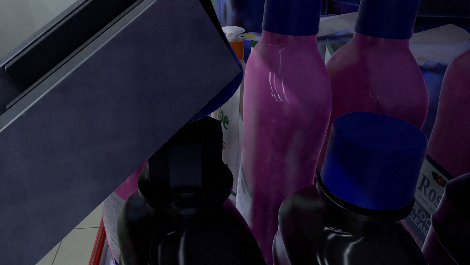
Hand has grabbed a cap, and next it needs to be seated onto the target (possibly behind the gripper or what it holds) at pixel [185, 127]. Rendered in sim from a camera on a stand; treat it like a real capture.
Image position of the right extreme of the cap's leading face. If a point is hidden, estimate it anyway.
[243, 68]
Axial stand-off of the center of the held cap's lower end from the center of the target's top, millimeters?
12 mm
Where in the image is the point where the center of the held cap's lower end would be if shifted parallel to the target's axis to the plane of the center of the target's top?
[197, 125]
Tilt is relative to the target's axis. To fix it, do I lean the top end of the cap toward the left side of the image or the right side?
Right side
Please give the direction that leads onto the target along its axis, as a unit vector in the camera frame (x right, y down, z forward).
[-0.05, 0.89, 0.46]
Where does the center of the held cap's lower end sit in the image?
[197, 88]
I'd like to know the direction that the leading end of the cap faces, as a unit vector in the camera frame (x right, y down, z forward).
[0.40, 0.67, 0.63]
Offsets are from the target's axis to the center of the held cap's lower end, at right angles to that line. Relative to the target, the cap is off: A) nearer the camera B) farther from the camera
B
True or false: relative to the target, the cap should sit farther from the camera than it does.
False
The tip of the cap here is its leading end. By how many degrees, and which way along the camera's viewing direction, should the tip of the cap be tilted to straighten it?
13.1° toward the camera
